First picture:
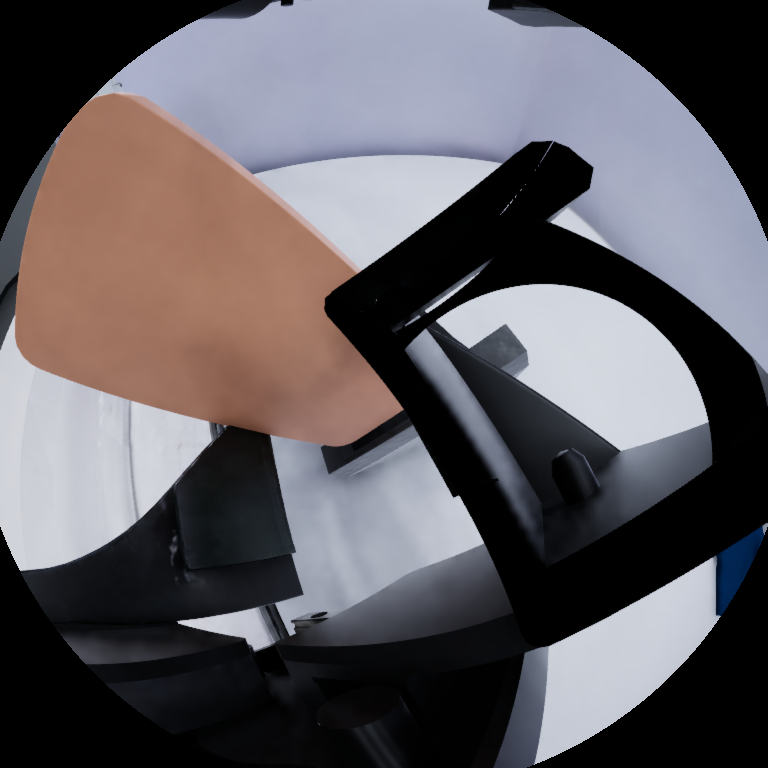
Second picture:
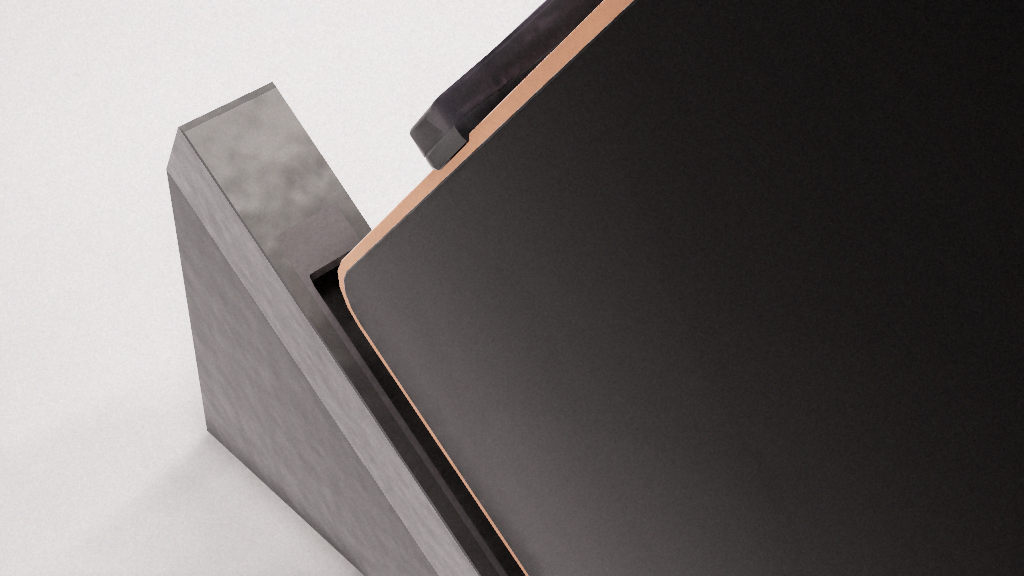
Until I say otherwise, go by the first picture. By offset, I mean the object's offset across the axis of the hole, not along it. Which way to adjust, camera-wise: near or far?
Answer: Near.
